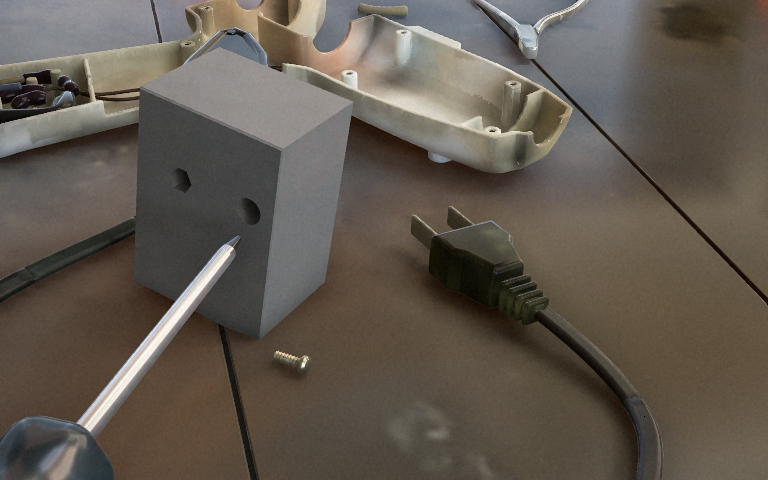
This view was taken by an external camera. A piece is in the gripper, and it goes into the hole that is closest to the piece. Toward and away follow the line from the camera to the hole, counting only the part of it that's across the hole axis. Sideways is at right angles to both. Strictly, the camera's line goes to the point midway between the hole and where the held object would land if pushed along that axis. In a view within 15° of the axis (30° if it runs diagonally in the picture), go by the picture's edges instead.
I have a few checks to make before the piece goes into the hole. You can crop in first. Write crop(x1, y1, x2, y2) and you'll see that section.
crop(130, 120, 300, 290)
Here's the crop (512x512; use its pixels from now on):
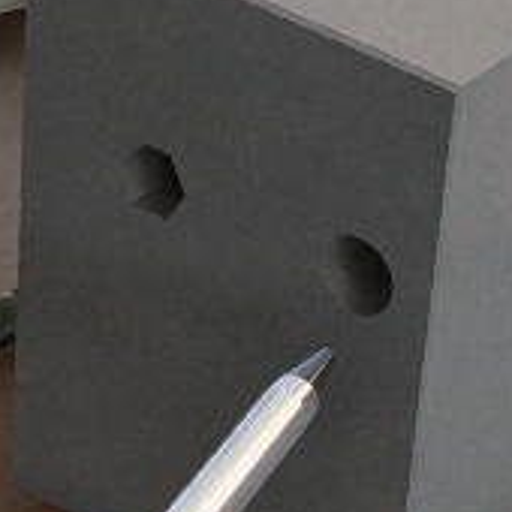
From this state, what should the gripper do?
Swing the piece's rear end 9° up in the image and 13° away from the camera, pivoting on its leading end. Move the piece 3.7 mm up in the image and 3.4 mm towards the camera. Then guide it straight in.
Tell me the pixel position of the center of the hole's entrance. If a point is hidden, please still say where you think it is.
[355, 275]
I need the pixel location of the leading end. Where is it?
[327, 355]
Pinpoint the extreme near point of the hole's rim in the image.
[381, 256]
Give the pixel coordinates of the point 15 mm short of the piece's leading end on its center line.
[254, 448]
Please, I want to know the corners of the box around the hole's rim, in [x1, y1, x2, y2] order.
[318, 234, 393, 316]
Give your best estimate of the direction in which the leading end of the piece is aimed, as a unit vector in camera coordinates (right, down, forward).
[0.24, -0.45, 0.86]
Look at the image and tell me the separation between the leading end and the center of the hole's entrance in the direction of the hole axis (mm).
4.2
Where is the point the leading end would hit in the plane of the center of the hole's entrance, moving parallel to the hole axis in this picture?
[358, 332]
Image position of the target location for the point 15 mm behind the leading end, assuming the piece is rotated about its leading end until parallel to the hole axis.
[207, 444]
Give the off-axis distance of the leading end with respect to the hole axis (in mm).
5.0
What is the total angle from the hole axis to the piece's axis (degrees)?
15
